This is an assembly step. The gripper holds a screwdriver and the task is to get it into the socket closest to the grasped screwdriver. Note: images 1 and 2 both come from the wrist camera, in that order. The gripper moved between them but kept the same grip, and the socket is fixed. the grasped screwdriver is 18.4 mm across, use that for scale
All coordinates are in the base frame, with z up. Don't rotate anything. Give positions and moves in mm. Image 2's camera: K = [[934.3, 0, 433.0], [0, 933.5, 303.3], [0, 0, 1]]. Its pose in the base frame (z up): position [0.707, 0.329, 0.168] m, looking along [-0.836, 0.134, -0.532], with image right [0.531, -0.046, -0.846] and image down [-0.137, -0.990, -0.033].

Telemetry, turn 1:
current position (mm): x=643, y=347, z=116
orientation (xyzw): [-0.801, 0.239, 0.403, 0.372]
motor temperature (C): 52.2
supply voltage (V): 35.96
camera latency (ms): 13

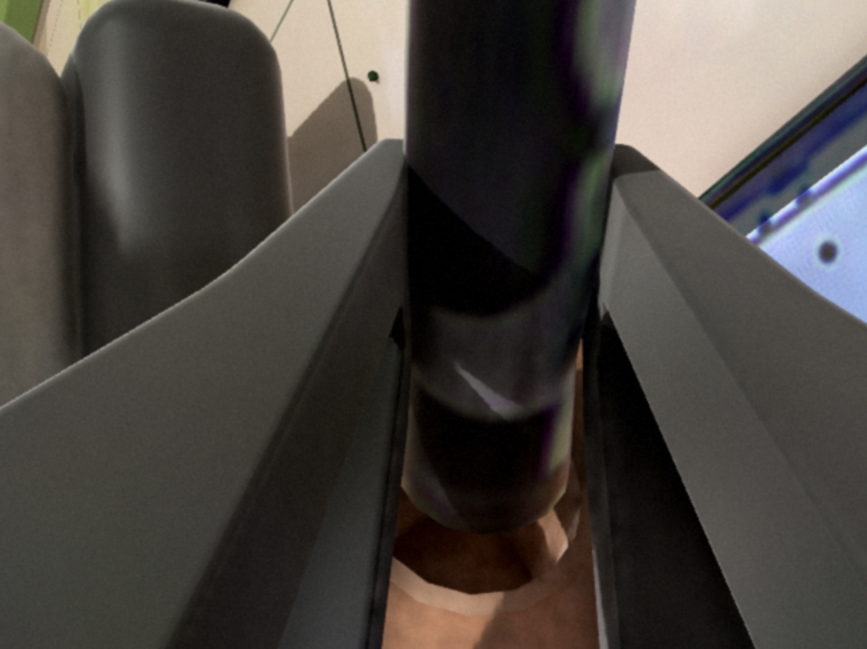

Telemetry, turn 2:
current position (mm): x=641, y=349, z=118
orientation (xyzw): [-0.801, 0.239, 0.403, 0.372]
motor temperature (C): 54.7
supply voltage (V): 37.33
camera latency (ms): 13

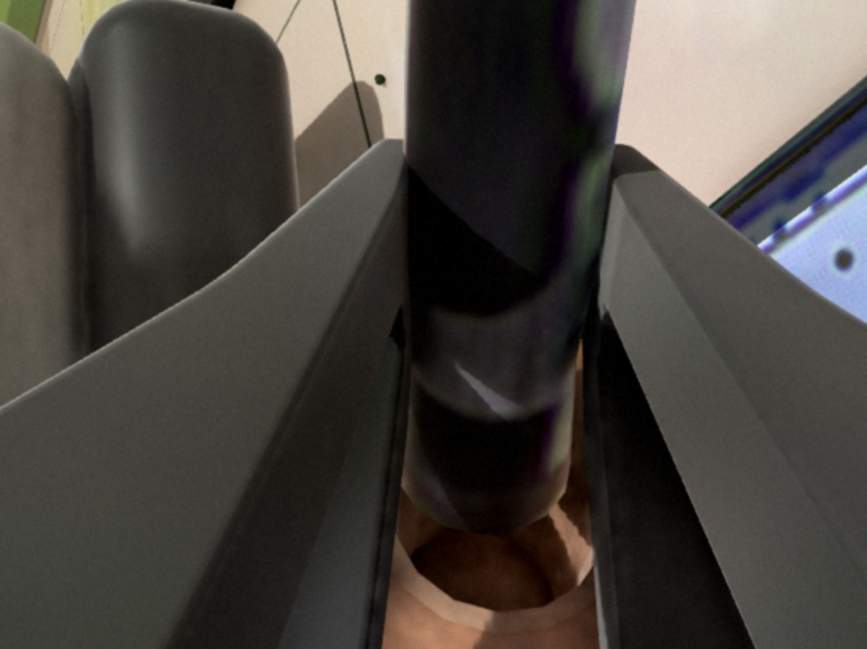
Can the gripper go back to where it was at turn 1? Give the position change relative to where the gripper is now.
x=2, y=-2, z=-2

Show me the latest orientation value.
[-0.801, 0.239, 0.403, 0.372]
